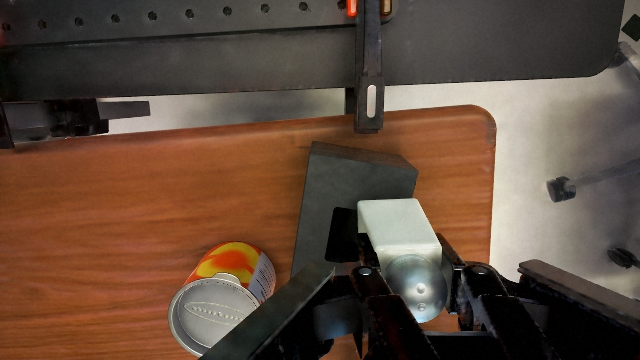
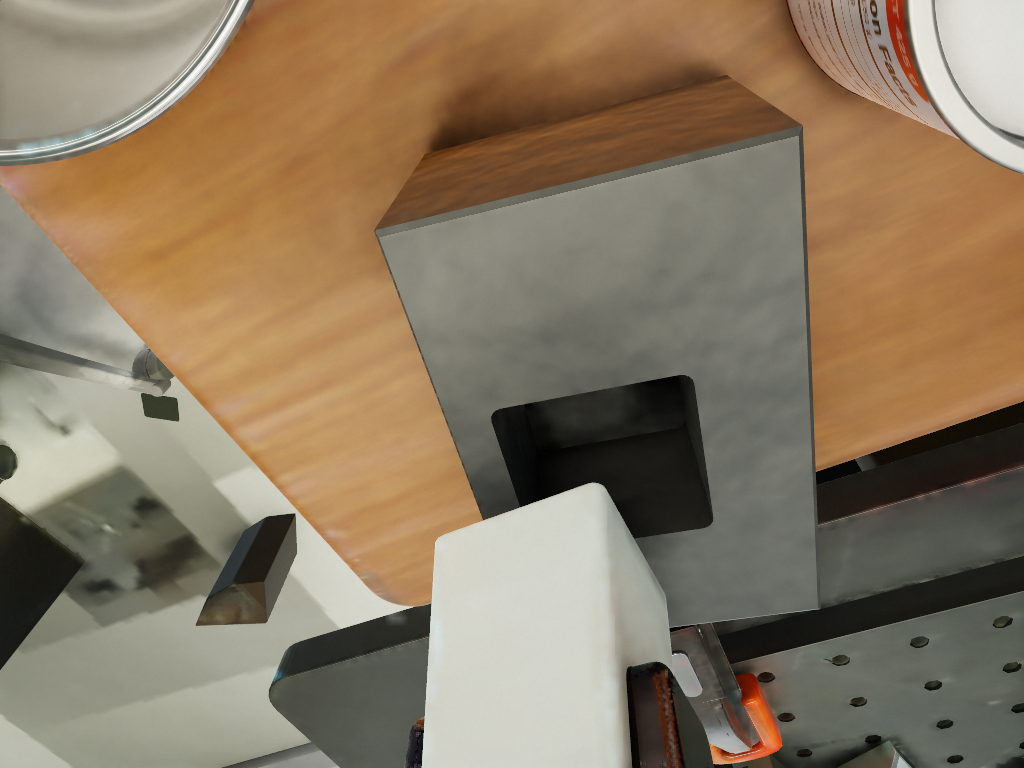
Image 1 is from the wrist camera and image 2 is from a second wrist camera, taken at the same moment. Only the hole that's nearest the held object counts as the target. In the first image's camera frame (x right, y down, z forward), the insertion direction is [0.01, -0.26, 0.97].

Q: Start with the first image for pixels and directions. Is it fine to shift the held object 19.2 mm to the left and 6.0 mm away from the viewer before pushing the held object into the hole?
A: No. Twist the held object 12.2° clockwise, as seen from its tail end. Then make that move, and slide it straight in.
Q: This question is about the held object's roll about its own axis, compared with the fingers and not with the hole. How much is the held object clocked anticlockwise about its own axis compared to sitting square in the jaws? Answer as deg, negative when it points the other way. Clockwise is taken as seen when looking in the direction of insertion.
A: 1.6
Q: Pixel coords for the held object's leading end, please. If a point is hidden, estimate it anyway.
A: [387, 226]
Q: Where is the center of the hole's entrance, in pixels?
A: [358, 238]
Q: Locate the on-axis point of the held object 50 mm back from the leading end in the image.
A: [405, 268]
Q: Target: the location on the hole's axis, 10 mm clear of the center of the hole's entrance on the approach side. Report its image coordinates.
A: [359, 245]
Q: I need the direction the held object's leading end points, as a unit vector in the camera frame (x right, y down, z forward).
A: [0.03, -0.25, 0.97]
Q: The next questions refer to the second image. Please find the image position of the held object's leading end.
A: [552, 567]
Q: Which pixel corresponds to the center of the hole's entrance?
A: [606, 471]
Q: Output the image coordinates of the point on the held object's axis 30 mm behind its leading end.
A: [556, 707]
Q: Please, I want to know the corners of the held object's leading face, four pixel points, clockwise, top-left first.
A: [431, 535], [600, 475], [668, 596], [513, 642]
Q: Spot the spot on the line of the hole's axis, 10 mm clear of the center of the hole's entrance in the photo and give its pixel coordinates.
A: [610, 506]
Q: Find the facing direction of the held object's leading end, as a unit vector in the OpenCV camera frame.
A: [0.03, -0.54, 0.84]
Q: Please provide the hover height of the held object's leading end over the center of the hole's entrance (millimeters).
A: 9.1 mm
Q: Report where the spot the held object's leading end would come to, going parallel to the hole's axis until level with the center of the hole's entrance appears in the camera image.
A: [552, 534]
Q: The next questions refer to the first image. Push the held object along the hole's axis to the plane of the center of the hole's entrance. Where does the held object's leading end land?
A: [384, 221]
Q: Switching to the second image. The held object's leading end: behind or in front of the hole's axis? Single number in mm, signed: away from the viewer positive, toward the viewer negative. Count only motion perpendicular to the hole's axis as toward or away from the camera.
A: 16.6
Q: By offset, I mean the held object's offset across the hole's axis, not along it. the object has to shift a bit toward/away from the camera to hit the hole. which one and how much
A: toward, 16.6 mm
